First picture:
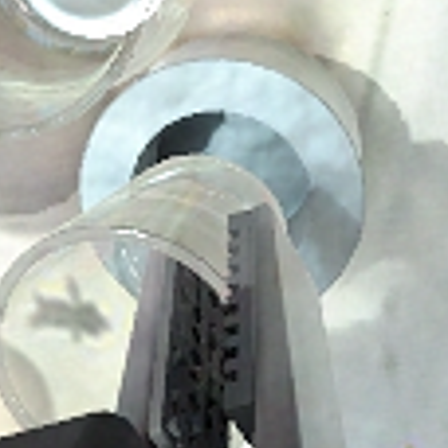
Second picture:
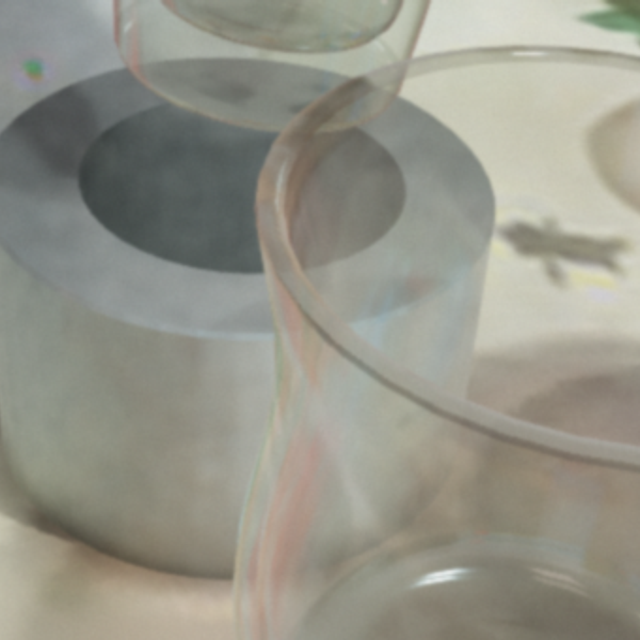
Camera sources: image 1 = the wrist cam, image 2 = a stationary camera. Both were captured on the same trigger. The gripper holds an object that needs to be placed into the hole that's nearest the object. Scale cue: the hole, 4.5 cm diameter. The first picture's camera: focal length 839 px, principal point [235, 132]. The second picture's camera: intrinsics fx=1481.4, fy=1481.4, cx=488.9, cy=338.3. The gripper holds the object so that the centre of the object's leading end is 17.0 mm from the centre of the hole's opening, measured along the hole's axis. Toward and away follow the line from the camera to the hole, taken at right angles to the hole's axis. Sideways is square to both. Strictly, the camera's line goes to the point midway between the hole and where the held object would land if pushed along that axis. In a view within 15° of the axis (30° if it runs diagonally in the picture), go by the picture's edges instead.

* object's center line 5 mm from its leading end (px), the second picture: [265, 29]

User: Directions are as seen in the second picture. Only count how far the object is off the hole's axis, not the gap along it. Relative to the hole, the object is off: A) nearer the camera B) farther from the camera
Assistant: B
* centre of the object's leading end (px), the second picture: [259, 63]
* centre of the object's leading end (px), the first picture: [204, 232]
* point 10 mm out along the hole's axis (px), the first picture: [213, 213]

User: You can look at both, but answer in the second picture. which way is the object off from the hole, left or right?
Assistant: right

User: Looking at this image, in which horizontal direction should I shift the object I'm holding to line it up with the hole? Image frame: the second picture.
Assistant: To the left.
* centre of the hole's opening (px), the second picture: [245, 178]
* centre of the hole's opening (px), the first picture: [219, 199]
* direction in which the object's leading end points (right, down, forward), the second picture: [-0.23, 0.78, 0.58]
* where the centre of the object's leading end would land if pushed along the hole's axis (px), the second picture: [255, 171]
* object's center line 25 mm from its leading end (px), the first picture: [173, 281]
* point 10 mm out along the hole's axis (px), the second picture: [247, 115]
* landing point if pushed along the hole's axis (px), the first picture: [215, 207]

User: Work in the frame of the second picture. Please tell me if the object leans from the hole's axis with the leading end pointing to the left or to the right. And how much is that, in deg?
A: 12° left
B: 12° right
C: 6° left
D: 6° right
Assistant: C

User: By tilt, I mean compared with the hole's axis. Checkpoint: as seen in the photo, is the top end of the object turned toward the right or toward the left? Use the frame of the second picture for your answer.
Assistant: right
